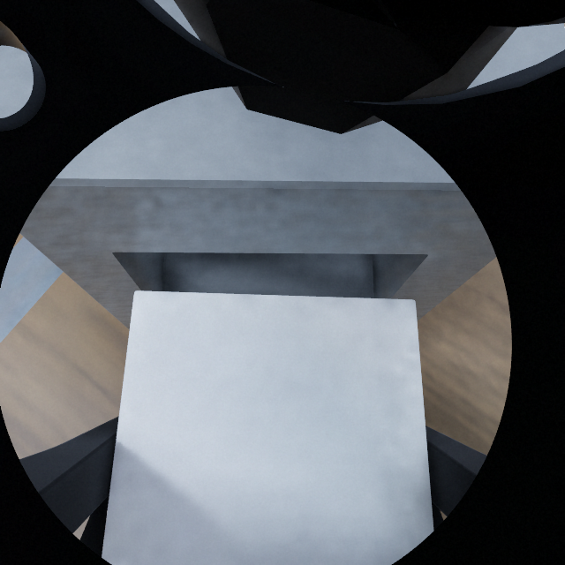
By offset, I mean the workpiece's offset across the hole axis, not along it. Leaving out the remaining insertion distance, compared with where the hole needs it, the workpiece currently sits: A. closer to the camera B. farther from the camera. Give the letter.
B
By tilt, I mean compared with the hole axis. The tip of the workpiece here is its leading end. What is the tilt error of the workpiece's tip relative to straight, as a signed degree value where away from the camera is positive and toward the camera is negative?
+9°
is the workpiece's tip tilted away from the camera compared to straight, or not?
yes
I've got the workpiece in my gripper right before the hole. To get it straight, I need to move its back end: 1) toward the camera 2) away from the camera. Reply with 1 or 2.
2
